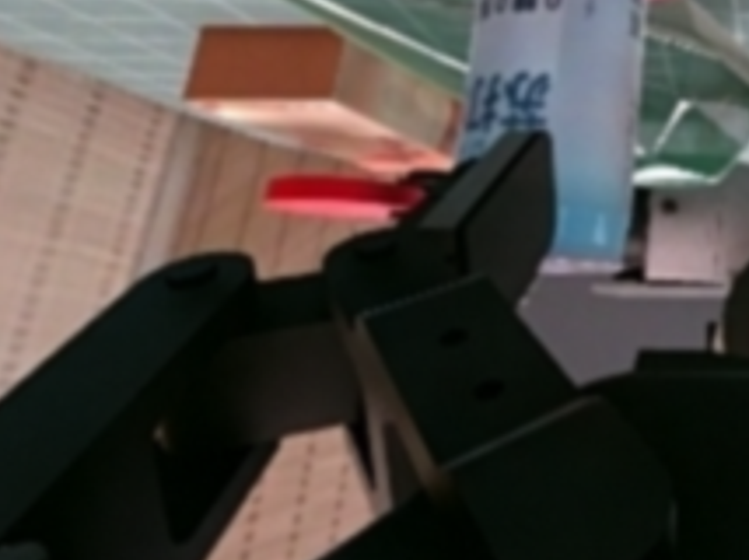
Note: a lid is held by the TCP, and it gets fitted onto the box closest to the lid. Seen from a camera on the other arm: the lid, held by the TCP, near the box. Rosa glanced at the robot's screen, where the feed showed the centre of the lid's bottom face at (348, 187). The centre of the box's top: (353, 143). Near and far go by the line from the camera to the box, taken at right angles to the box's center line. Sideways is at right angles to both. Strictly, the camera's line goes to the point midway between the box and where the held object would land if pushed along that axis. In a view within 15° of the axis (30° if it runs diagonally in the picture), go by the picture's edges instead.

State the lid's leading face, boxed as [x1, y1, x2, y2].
[267, 175, 424, 197]
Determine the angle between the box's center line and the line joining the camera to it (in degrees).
80
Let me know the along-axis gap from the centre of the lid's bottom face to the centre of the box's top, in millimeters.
29.1
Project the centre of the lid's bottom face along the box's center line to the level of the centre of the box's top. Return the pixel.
(357, 145)
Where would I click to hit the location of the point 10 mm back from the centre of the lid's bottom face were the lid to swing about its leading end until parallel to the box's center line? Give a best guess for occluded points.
(345, 202)
